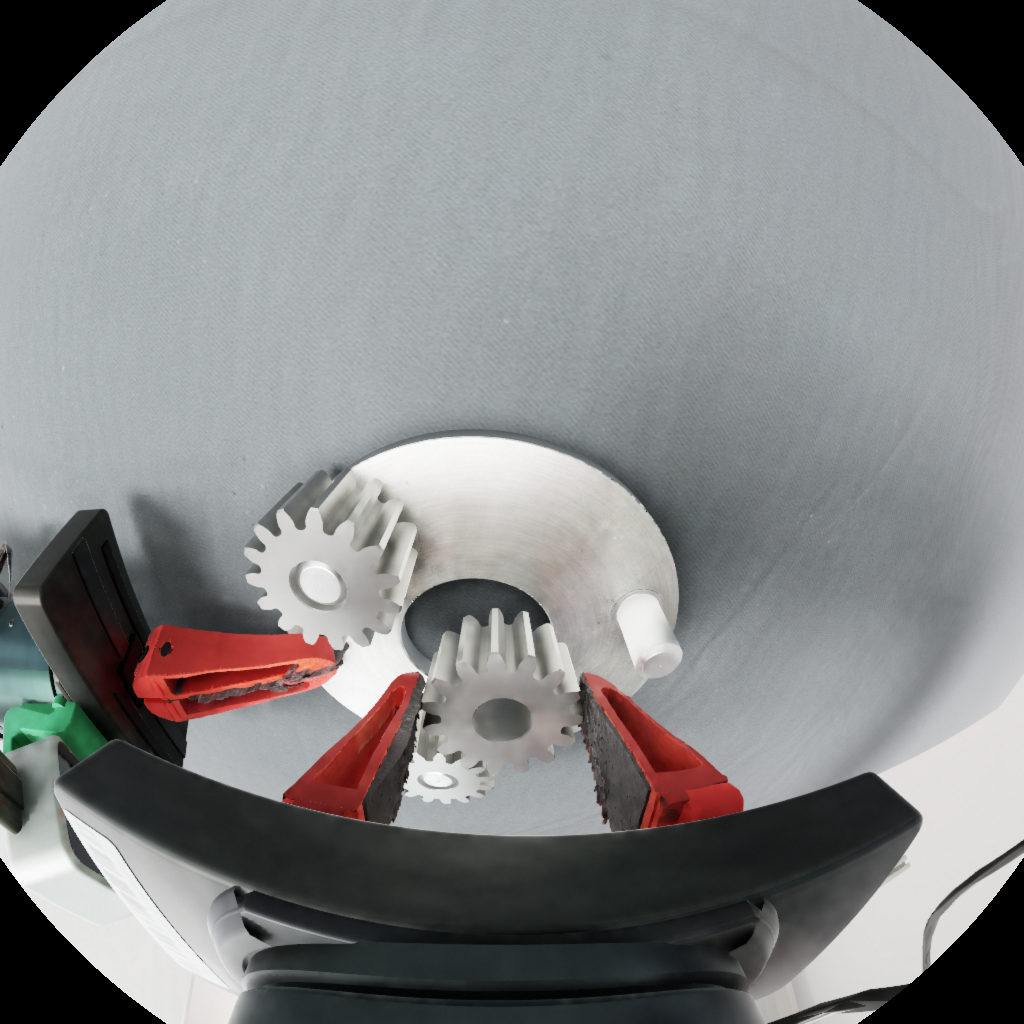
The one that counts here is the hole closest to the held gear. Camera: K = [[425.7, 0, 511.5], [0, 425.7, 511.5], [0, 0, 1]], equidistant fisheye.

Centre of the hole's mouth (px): x=476, y=641
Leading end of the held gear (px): x=501, y=669
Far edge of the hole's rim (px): x=477, y=690
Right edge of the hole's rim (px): x=552, y=641
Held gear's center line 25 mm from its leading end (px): x=502, y=720
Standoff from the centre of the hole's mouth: 12.8 mm
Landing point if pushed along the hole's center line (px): x=500, y=641

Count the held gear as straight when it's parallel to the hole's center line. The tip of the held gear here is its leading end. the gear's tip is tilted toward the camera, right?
no

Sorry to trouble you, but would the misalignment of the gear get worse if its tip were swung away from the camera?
Yes

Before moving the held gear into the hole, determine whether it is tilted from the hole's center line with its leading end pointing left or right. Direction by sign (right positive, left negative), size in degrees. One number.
1
